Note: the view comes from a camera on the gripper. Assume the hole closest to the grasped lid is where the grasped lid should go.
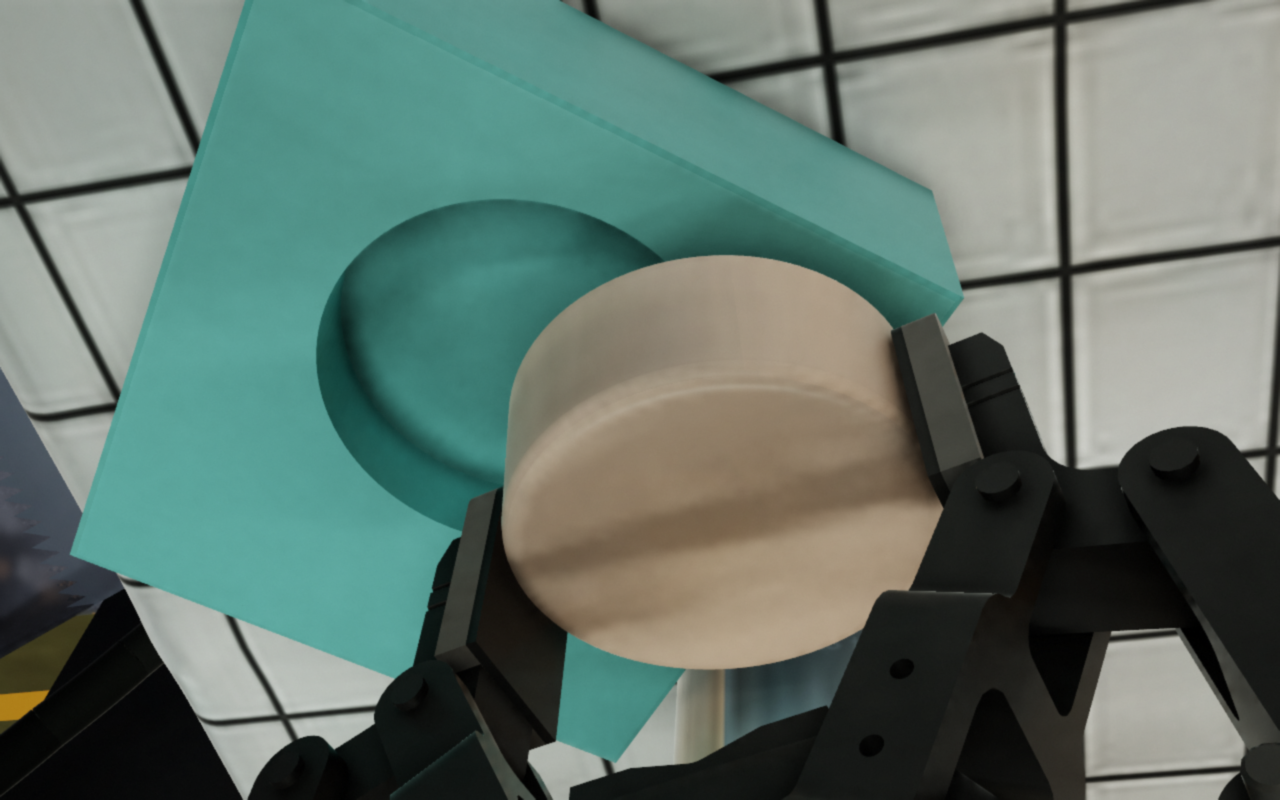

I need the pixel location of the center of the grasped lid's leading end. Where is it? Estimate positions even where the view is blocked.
(711, 418)
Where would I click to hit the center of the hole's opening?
(519, 387)
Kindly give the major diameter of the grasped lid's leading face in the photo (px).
406
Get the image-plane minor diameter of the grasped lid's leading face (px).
297
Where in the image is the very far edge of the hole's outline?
(505, 541)
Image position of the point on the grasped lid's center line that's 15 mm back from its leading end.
(718, 486)
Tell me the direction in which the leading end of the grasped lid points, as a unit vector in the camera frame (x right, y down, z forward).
[-0.03, -0.67, 0.74]
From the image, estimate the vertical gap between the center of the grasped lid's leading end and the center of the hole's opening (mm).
7.6
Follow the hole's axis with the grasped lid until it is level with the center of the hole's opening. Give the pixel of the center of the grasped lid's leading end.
(712, 391)
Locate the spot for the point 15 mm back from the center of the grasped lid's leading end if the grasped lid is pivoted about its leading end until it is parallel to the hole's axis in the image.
(710, 475)
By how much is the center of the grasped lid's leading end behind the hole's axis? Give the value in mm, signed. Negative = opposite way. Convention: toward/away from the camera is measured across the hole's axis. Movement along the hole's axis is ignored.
-4.4
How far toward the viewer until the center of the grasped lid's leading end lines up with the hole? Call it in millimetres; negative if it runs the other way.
-4.4
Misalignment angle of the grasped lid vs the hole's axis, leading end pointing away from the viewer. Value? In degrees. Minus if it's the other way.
-8
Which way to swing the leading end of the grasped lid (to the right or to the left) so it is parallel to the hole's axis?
Right
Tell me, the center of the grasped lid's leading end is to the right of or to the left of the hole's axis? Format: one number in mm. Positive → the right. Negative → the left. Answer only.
31.3
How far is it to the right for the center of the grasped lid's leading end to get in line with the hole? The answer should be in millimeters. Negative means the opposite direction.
-31.3
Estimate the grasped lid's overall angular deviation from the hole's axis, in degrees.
10
